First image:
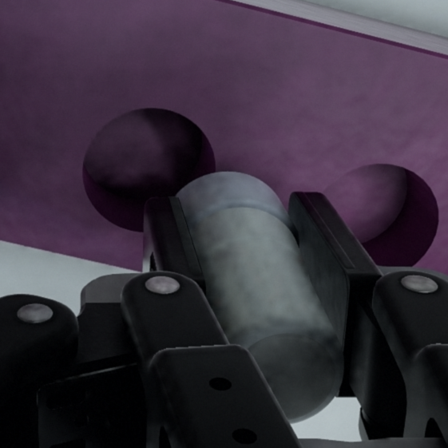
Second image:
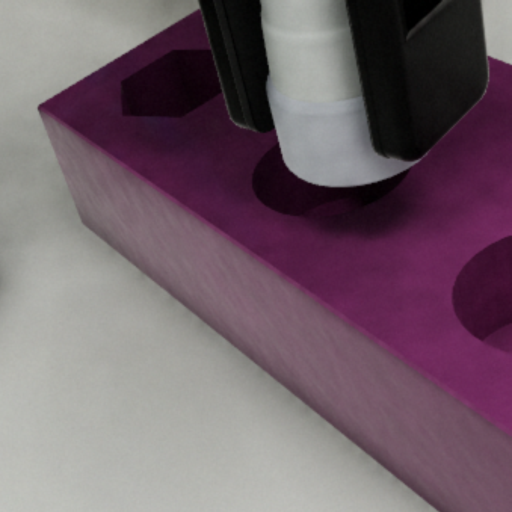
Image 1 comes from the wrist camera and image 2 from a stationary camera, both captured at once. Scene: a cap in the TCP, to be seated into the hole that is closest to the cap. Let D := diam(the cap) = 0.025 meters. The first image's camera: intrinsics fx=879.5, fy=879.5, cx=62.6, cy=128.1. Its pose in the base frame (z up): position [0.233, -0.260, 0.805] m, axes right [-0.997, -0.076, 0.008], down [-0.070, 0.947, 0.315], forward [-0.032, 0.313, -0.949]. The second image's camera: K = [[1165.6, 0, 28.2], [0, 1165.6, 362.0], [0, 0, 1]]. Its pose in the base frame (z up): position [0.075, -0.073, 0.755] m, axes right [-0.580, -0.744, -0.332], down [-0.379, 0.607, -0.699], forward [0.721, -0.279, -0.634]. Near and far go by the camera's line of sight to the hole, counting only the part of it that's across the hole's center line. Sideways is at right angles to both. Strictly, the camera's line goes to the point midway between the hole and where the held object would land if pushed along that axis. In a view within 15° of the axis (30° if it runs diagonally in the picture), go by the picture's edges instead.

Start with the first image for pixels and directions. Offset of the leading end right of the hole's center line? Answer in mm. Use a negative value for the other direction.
10.6
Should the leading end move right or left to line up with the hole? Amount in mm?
left, 10.6 mm
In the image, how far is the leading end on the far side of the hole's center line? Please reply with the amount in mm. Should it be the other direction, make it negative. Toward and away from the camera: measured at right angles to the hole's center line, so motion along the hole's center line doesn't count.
11.3
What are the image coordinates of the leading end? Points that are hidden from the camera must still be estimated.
(223, 227)
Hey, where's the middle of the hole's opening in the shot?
(149, 171)
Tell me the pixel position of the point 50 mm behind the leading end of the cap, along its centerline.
(281, 372)
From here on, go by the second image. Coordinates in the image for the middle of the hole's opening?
(331, 166)
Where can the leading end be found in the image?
(360, 139)
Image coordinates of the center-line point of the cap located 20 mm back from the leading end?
(339, 32)
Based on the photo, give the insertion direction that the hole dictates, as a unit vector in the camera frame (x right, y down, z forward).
[0.33, 0.70, 0.63]
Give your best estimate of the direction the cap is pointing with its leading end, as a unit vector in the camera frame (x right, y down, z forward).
[0.34, 0.70, 0.63]
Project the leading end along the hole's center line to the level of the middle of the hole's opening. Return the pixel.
(372, 207)
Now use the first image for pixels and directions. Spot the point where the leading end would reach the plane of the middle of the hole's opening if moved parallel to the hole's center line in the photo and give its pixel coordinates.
(211, 200)
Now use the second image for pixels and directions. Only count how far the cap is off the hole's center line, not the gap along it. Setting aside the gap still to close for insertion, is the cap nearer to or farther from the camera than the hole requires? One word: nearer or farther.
nearer
